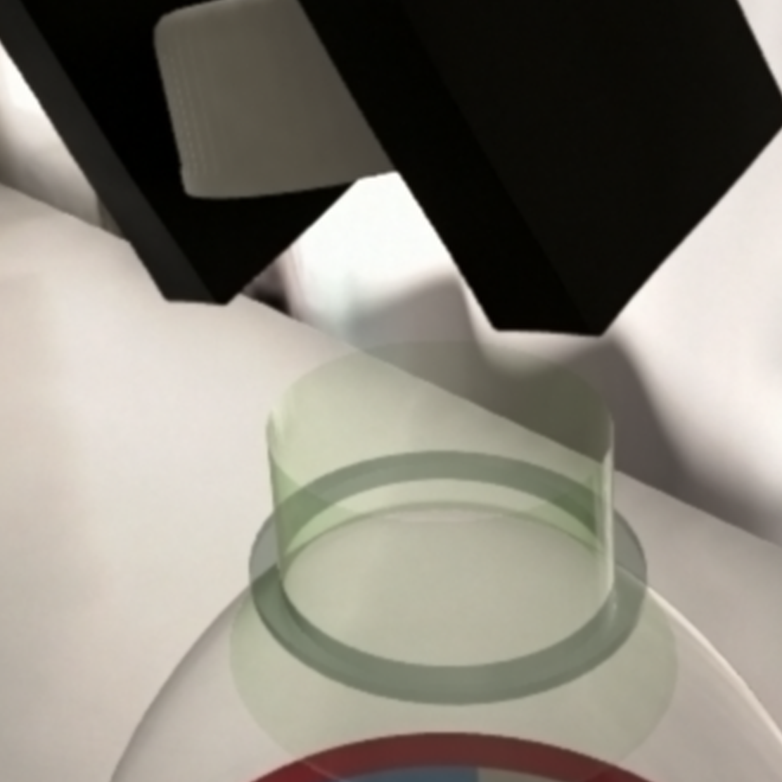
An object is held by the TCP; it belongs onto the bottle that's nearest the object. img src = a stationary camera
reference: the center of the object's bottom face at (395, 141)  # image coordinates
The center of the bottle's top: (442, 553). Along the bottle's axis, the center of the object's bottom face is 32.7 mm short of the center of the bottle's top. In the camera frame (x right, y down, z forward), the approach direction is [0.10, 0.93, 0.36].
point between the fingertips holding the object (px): (439, 232)
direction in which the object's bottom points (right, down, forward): [0.23, 0.97, 0.11]
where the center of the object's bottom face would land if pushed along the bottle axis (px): (416, 566)

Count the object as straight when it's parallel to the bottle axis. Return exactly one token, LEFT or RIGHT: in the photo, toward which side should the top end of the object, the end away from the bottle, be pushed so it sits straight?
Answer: RIGHT

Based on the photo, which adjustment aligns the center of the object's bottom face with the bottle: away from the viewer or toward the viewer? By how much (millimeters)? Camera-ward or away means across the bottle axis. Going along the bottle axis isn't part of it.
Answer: away, 1 mm

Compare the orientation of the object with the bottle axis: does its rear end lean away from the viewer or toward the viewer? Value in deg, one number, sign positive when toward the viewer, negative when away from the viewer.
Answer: -13
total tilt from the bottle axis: 16°
